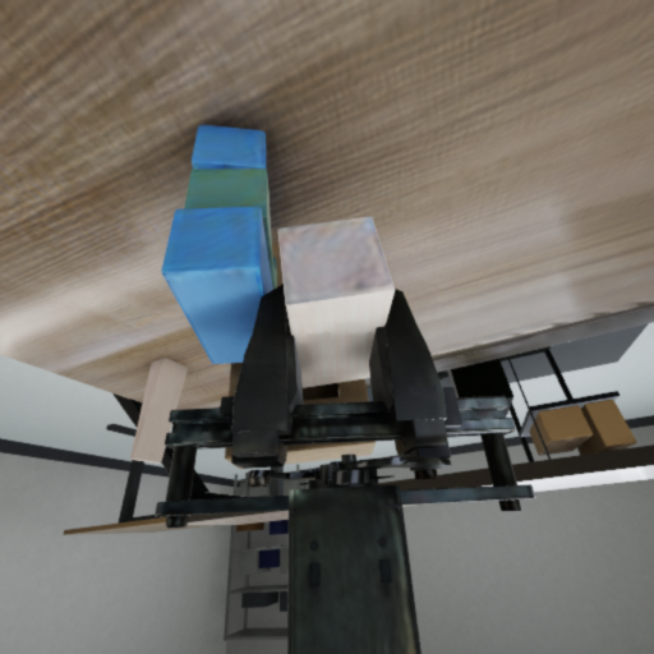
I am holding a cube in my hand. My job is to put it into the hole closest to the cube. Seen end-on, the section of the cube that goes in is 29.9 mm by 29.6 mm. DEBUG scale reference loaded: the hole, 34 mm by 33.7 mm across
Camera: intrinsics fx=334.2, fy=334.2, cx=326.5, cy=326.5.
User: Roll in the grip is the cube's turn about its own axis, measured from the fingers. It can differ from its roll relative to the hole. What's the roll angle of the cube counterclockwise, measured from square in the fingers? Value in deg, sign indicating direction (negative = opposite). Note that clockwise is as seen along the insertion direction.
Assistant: 6
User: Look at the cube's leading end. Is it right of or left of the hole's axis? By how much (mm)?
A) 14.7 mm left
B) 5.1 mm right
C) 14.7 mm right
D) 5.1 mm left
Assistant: C
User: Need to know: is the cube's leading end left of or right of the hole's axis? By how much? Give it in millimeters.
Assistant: 14.7 mm right
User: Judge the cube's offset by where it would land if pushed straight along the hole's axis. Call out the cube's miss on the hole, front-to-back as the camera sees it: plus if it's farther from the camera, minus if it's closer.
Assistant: -4.1 mm
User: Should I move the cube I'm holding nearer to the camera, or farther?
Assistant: I should move it farther.
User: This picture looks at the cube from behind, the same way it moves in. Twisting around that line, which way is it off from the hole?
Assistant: Counterclockwise.
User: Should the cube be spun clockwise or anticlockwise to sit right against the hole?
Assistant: clockwise
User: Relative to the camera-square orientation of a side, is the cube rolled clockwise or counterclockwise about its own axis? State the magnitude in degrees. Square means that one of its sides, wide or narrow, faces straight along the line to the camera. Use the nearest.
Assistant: 6° counterclockwise
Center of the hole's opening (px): [301, 367]
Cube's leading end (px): [331, 352]
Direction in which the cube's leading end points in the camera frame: [0.04, 0.51, 0.86]
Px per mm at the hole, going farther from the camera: 1.8
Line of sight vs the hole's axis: 26°
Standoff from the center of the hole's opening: 19.1 mm
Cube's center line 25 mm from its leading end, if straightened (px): [329, 320]
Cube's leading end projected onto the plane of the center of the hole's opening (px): [332, 370]
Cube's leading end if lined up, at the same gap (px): [297, 349]
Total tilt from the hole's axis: 1°
